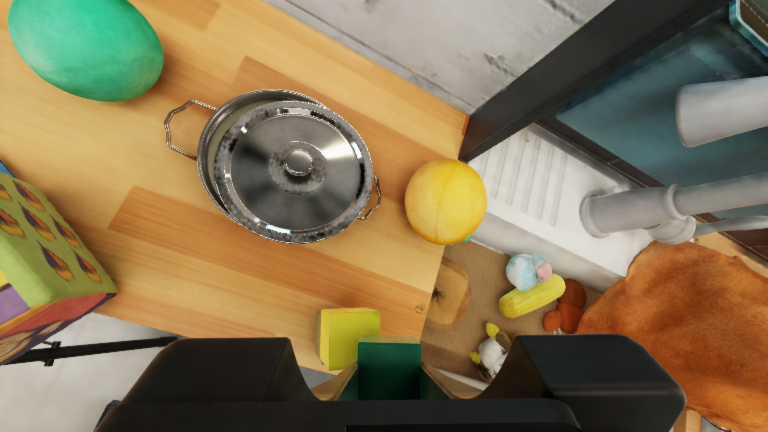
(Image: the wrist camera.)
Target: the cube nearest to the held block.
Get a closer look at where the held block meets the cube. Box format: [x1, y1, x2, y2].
[300, 232, 500, 432]
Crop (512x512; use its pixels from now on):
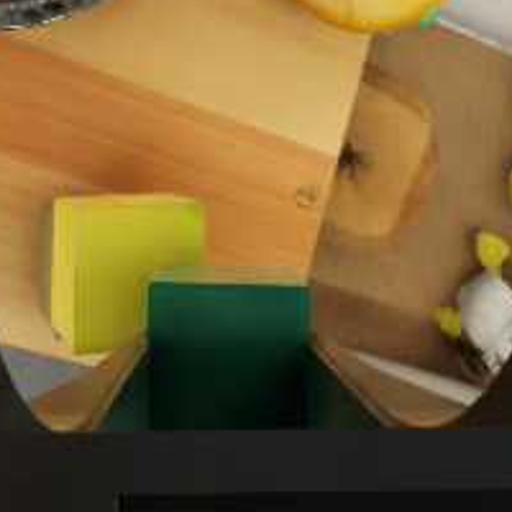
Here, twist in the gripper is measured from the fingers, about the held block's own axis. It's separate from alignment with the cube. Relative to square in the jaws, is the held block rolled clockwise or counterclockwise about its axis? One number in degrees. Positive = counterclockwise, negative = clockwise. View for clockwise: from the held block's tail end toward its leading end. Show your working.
Across its leading end, its midline runs from (156,335) to (295,339)
Square in the fingers, that would run from (156,337) to (295,336)
So it's rolled about 2° clockwise
=> -2
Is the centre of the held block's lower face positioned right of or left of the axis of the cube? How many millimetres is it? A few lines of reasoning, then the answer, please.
Leading end at (226,337), cube at (142,276)
Gap along the axis ≈ 8.8 mm
Pushed straight on, it lands at (211,327)
Its miss has a component of 69.8 px right
Scale that way ≈ 4.41 px/mm
Offset = 69.8 / 4.41 = 15.8 mm
=> Right, 15.8 mm
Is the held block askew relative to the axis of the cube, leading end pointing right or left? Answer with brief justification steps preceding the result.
Leading end at (226,337)
20 mm back along its center line: (227,360)
If it were straight, that would be at (263,364)
The difference has a component of 34.4 px left
At about 5.01 px/mm, that's 34.4 / 5.01 = 6.9 mm
Its tail end leans asin(6.9 / 20) = 20° that way, so its leading end points right
=> Right
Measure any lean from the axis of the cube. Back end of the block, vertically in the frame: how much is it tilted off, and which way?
3°, up
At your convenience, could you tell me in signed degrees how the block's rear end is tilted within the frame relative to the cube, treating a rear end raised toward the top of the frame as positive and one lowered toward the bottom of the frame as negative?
+3°
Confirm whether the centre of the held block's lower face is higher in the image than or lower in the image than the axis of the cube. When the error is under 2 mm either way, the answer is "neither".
Lower
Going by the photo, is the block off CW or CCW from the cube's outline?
It's off 2° CW.
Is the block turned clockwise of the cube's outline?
Yes.
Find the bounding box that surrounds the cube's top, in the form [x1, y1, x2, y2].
[72, 201, 208, 357]
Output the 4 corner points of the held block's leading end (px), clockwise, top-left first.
(159,261), (295,265), (295,415), (153,411)
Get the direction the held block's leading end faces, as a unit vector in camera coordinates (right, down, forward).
[0.00, 0.24, 0.97]
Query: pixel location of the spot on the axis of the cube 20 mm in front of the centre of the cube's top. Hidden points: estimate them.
(169,295)
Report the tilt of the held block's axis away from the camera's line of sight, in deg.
11 degrees
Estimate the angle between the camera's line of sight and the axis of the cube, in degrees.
18 degrees
